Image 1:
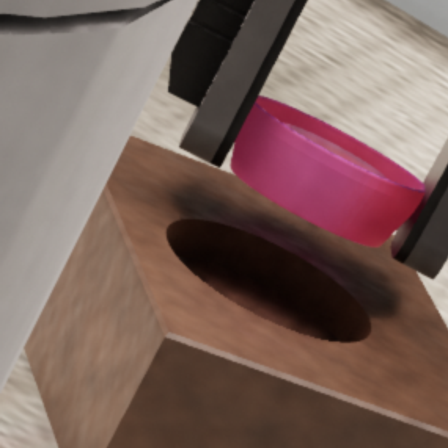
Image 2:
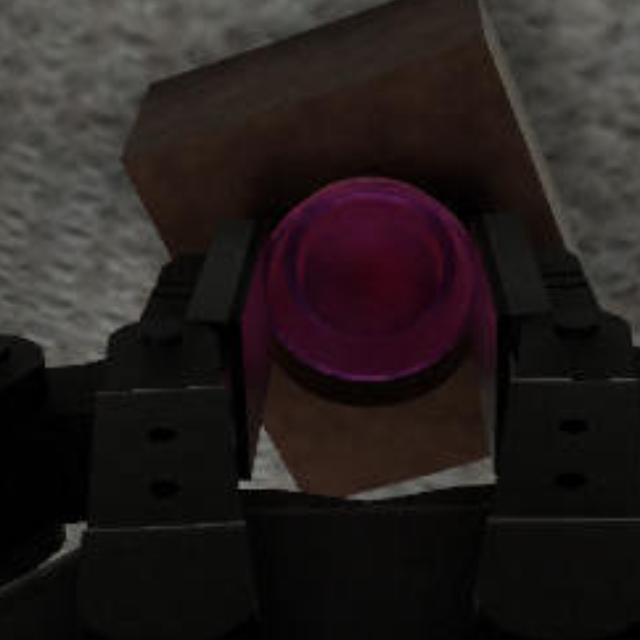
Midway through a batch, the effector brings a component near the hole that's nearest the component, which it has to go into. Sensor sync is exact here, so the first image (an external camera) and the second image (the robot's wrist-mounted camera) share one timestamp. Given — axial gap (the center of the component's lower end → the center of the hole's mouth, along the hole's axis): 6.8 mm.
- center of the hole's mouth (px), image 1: (269, 280)
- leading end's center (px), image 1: (304, 206)
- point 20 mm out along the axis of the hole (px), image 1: (332, 161)
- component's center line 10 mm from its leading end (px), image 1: (337, 147)
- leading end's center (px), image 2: (369, 256)
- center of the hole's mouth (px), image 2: (368, 327)
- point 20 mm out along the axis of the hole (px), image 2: (367, 408)
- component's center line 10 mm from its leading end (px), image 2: (370, 285)
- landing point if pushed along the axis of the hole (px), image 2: (370, 232)
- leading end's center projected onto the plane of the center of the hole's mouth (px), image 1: (284, 245)
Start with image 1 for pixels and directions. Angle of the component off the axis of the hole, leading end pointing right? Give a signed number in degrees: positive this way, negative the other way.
0
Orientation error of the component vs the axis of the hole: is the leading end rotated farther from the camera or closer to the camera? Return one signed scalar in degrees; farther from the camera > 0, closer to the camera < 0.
-9
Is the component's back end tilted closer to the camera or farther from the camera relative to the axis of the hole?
farther
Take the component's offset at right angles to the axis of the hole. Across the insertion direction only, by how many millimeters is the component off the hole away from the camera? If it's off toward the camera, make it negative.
+17.7 mm
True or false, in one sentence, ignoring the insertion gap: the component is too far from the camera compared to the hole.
True, it is too far from the camera.
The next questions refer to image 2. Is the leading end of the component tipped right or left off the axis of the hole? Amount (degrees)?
left, 1°
